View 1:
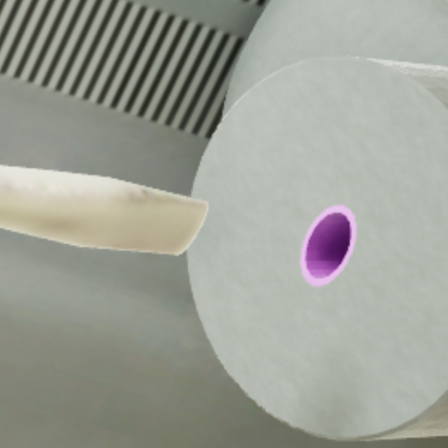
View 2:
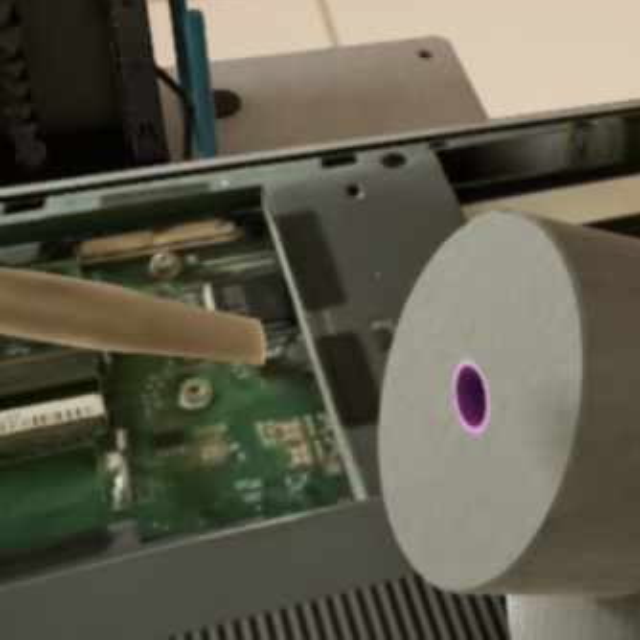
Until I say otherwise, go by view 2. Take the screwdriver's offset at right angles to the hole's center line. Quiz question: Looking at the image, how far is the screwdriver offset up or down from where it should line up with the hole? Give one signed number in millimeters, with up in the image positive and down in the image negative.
+3.1 mm
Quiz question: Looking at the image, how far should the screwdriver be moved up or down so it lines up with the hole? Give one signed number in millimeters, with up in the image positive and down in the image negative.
-3.1 mm
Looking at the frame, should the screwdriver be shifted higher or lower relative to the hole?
Lower
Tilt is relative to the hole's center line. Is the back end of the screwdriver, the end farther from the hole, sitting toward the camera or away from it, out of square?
Away from it
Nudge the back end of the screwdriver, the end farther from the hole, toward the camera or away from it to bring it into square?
Toward the camera
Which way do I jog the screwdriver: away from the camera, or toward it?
toward
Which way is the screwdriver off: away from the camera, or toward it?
away
